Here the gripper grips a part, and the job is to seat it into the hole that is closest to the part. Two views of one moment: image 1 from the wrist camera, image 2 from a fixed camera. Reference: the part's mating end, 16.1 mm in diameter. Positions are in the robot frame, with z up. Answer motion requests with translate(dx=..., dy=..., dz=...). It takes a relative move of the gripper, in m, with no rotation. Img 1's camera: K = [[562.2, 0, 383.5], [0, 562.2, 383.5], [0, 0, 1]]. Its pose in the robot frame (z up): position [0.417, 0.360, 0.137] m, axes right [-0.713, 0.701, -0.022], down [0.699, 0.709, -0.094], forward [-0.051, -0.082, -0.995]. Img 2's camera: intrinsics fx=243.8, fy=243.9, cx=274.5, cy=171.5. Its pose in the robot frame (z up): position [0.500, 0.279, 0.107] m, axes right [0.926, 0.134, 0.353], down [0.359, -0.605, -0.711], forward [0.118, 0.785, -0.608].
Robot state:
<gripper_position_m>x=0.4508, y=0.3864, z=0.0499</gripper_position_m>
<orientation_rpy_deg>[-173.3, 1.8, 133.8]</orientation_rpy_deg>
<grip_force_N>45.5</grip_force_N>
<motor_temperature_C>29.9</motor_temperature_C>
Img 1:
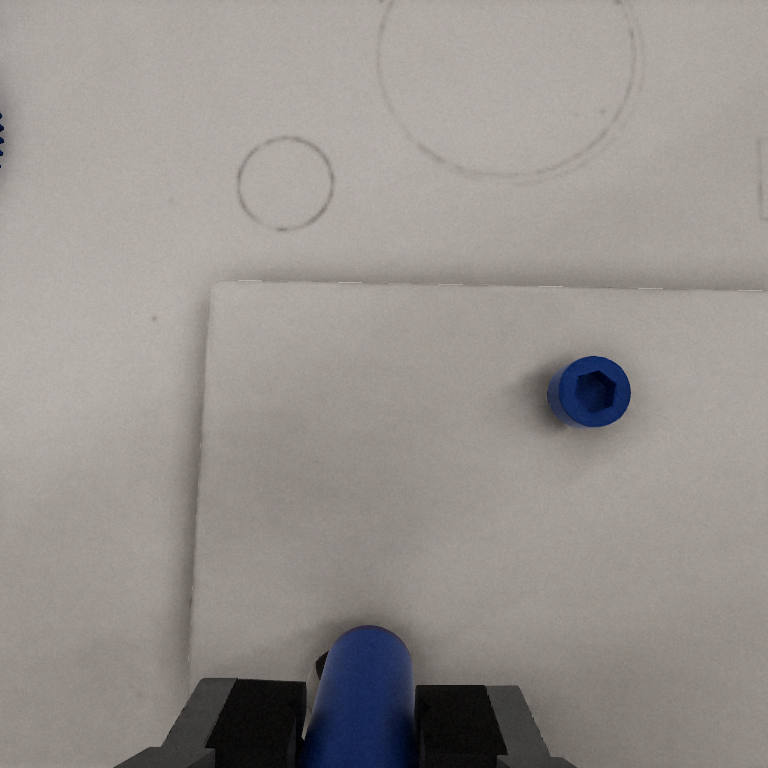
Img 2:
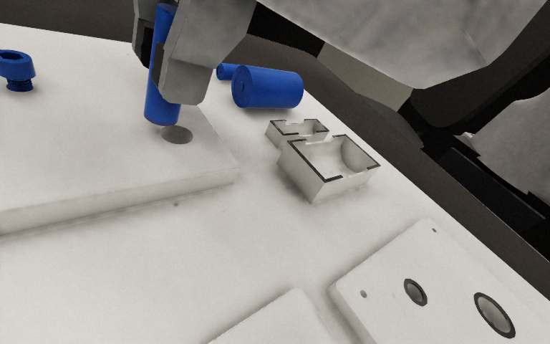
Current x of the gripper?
0.4508 m
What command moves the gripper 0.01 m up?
translate(dx=0.0000, dy=0.0000, dz=0.0100)
